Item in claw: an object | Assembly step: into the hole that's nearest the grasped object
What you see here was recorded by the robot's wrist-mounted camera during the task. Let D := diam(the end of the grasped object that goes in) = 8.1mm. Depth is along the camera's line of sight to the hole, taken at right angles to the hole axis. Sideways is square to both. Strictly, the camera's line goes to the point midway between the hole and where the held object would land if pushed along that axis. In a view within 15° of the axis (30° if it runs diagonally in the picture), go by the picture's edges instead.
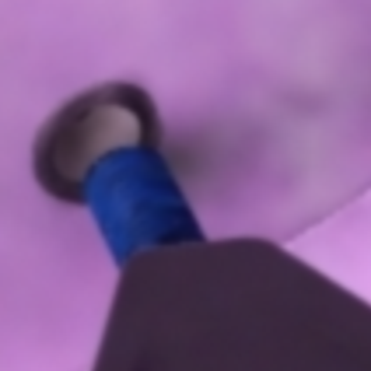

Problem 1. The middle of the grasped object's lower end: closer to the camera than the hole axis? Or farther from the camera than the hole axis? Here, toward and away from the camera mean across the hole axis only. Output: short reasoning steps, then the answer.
Leading end at (124,178), hole at (98,146)
Gap along the axis ≈ 3.3 mm
Pushed straight in, it lands at (111,159)
Its miss has a component of 17.9 px farther from the camera
Scale that way ≈ 8.2 px/mm
Offset = 17.9 / 8.2 = 2.2 mm
Answer: farther

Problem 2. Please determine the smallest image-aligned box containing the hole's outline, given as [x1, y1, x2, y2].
[53, 105, 142, 186]

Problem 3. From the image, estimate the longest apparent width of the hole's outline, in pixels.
96 px

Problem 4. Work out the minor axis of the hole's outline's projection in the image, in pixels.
73 px

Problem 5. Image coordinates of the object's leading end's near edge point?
(104,150)

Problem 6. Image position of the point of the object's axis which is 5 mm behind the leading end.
(140,210)

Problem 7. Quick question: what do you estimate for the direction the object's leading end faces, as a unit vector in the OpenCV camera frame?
[-0.38, -0.53, 0.75]

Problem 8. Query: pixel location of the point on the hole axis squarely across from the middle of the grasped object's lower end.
(112,164)

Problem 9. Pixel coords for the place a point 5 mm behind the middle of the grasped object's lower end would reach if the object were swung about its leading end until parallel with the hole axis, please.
(146,207)
